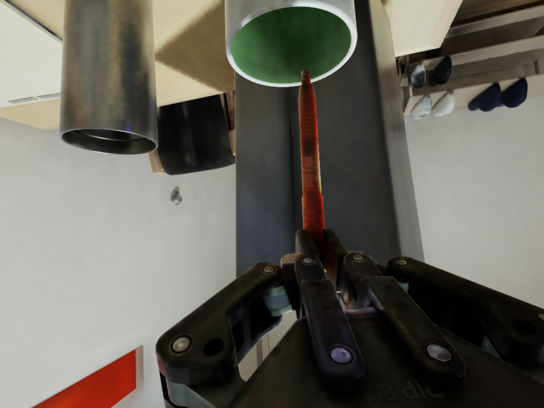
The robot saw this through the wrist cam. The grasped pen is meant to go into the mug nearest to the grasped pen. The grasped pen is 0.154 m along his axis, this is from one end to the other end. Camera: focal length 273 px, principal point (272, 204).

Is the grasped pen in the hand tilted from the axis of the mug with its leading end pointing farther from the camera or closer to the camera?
Farther
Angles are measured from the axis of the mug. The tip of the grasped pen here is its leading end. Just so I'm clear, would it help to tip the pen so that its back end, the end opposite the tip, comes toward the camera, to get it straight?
No
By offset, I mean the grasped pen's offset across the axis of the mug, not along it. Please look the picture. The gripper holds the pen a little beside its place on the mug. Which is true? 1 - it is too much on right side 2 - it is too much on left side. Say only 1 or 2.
1
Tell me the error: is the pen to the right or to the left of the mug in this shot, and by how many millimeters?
To the right, 9 millimeters
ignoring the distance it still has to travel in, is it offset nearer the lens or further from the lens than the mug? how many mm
further from the lens, 17 mm
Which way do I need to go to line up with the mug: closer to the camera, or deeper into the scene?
Closer to the camera.
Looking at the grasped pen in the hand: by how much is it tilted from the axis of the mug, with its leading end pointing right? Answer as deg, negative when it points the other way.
1
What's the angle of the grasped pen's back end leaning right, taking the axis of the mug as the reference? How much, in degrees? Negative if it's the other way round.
-1
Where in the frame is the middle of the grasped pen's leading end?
(305, 72)
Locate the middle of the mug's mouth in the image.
(290, 54)
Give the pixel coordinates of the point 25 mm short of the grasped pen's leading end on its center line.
(307, 103)
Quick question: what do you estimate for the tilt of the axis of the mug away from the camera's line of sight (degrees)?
57
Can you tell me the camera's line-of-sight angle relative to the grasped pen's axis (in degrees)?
52
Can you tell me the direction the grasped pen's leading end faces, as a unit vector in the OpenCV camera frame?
[-0.02, -0.98, 0.22]
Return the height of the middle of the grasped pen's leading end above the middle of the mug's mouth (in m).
0.003
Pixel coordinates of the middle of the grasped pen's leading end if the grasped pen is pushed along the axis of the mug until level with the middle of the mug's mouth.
(305, 67)
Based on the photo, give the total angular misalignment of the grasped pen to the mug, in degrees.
8
